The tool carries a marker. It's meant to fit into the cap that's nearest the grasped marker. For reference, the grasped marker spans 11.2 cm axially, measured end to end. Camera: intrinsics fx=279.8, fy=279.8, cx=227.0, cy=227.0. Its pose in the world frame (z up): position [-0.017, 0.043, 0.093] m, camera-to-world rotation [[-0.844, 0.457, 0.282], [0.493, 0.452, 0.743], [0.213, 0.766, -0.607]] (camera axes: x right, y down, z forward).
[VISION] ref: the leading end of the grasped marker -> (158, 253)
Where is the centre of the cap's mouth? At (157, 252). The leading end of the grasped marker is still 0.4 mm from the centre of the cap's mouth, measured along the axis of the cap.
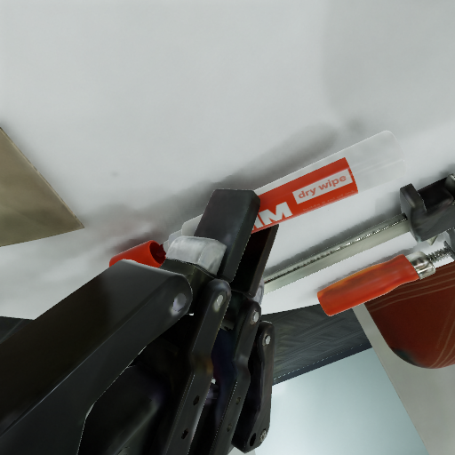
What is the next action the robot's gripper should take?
Swing the marker's rear end 4° toward the top of the picture and 6° away from the viewer, pivoting on its leading end. Then guide it straight in.
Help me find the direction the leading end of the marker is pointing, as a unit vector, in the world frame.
[0.99, -0.01, -0.12]
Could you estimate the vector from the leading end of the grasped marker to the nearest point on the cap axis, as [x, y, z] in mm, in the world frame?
[0.0, -0.1, -0.4]
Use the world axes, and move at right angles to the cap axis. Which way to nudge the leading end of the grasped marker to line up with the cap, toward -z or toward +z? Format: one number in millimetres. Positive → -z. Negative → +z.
0.4
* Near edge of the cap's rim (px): (151, 255)
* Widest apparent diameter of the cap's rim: 24 px
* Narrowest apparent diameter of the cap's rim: 12 px
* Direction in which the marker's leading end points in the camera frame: [-0.87, 0.36, 0.34]
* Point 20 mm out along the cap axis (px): (190, 235)
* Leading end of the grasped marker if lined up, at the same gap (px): (158, 252)
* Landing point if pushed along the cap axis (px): (157, 253)
